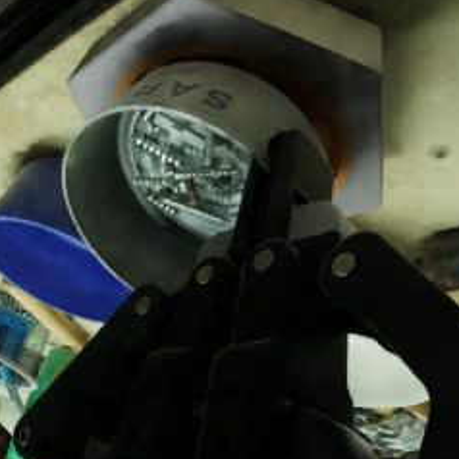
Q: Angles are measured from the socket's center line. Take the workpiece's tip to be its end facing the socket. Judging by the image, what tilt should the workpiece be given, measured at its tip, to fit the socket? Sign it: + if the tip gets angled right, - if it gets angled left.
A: -11.8°
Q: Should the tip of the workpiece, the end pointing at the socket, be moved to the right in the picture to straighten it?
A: No
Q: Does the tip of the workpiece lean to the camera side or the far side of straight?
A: It leans to the far side, by 11.1°.
